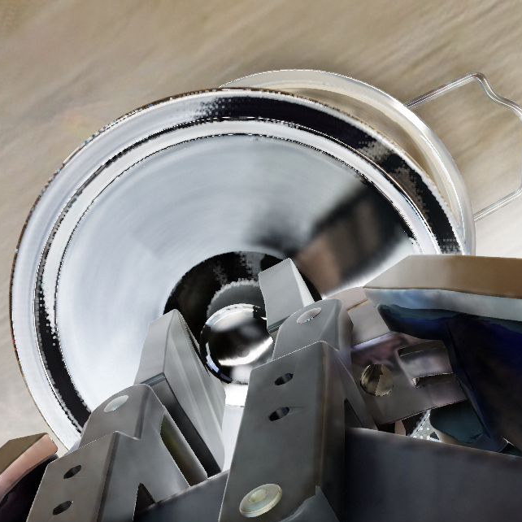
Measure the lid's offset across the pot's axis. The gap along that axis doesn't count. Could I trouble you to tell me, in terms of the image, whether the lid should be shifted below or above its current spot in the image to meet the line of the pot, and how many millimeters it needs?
Below, 1.0 mm
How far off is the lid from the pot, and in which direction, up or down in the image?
1.0 mm up
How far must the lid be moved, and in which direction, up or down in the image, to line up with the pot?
1.0 mm down
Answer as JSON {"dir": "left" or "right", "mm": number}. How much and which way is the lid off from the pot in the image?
{"dir": "left", "mm": 10.0}
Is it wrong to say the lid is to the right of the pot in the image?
Yes
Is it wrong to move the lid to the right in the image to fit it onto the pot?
No
